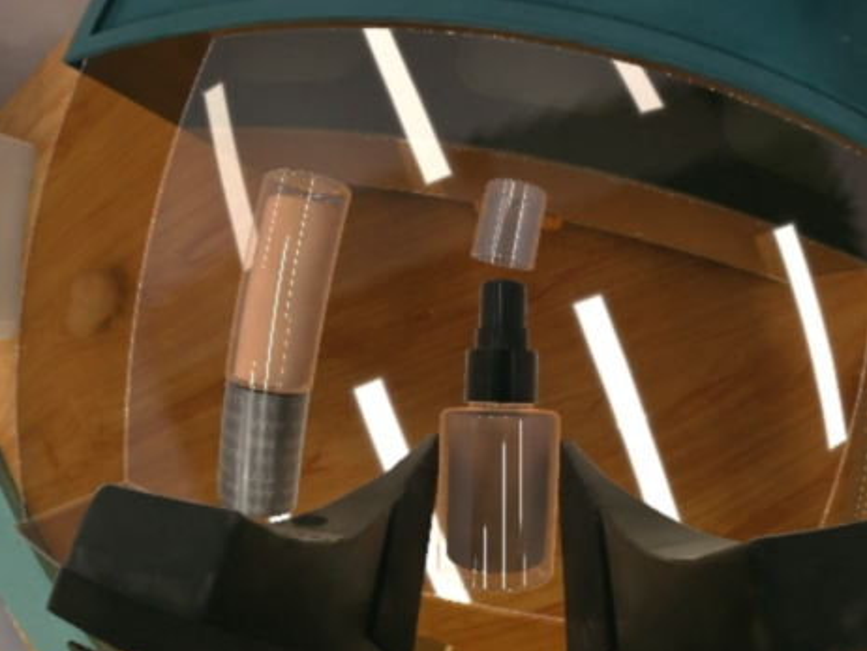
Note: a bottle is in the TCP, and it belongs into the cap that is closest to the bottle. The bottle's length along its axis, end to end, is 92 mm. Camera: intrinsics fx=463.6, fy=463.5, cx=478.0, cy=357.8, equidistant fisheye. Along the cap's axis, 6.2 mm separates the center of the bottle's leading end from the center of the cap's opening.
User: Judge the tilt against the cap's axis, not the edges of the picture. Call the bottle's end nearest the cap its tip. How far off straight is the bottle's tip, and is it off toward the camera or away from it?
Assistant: 10°, away from the camera
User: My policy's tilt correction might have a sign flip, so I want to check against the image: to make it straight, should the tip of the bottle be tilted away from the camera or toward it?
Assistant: The tip should be tilted toward the camera.
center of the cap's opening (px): [502, 261]
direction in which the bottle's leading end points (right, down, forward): [0.03, -0.99, 0.11]
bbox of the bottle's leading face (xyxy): [480, 278, 526, 290]
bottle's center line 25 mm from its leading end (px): [501, 362]
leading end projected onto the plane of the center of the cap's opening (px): [507, 266]
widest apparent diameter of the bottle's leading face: 46 px
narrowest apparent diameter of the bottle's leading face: 12 px
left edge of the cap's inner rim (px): [473, 256]
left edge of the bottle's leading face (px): [480, 284]
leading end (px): [503, 284]
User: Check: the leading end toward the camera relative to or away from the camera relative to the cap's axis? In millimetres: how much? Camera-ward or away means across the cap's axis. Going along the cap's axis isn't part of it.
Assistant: Can't tell exactly from this view: probably between 3.0 mm toward and 14.0 mm away. I'd look again from closer, or from another side.
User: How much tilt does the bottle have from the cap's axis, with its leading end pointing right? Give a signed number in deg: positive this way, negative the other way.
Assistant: -10
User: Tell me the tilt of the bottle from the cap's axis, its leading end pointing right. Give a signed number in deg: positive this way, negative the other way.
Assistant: -10
